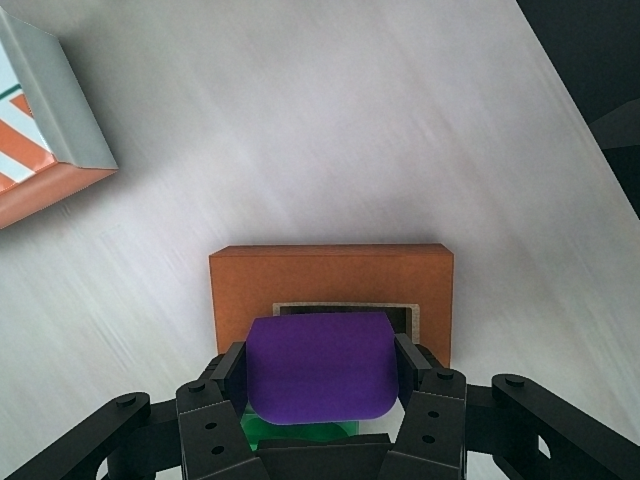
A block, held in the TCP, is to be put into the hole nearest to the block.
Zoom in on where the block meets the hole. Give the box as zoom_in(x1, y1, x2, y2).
zoom_in(150, 160, 470, 480)
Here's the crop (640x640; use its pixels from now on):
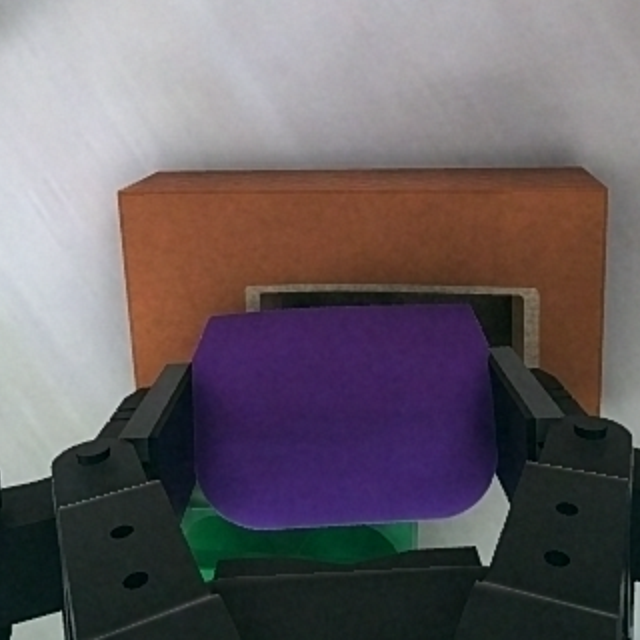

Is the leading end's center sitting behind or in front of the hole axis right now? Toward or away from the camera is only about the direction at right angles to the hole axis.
Behind
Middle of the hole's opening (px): (389, 355)

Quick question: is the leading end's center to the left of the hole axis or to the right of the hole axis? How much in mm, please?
Left, 11.0 mm

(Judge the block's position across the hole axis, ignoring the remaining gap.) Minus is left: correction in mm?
11.0 mm

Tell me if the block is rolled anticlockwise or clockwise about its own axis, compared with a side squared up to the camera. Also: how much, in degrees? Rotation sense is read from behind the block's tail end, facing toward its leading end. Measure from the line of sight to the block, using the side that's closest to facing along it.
0 degrees
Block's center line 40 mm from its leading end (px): (347, 480)
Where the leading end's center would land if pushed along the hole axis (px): (344, 354)

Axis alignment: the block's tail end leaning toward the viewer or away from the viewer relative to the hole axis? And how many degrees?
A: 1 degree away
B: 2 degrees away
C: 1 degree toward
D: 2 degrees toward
B
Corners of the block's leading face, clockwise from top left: (208, 310), (471, 299), (469, 414), (218, 425)
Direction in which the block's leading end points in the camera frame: [-0.02, -0.24, 0.97]
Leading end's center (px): (342, 363)

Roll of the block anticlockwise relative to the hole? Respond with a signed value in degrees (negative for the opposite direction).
0
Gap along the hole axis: 5.1 mm
